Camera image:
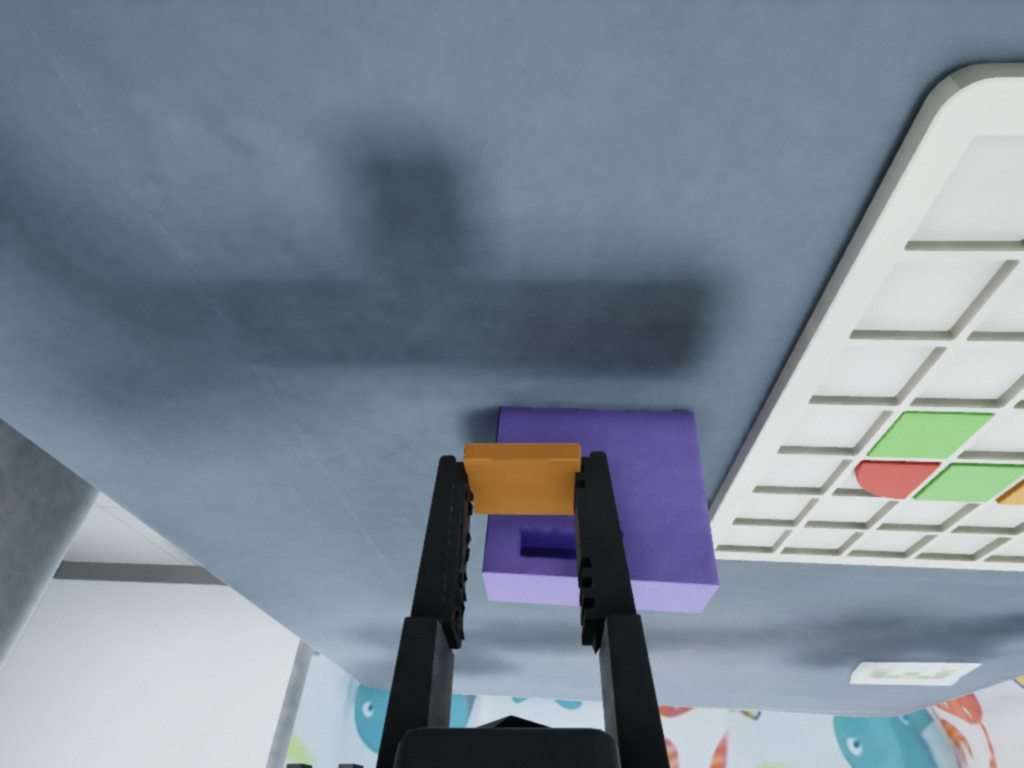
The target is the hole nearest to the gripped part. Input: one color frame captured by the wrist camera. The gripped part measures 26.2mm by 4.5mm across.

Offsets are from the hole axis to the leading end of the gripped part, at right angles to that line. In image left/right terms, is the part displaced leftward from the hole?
Yes

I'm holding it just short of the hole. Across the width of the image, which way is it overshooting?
To the left.

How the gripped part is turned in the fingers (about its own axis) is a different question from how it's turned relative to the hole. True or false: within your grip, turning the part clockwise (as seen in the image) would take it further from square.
True

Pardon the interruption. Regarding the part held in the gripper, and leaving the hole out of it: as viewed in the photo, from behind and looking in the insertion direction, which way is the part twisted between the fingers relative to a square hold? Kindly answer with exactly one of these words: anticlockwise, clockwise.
clockwise

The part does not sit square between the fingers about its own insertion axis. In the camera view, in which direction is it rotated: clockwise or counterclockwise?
Clockwise

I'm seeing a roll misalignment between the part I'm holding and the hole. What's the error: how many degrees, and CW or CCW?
2° CCW

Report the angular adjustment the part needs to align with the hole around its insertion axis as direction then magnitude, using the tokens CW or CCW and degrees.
CW 2

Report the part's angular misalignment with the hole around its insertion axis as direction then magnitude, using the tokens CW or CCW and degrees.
CCW 2

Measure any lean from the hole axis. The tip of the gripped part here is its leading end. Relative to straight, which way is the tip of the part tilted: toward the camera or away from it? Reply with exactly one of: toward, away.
toward

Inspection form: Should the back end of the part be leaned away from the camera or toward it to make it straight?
The back end should be leaned 2° toward the camera.

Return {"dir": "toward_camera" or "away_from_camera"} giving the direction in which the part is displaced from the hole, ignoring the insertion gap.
{"dir": "toward_camera"}

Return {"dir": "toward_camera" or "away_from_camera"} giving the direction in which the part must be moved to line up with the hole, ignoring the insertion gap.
{"dir": "away_from_camera"}
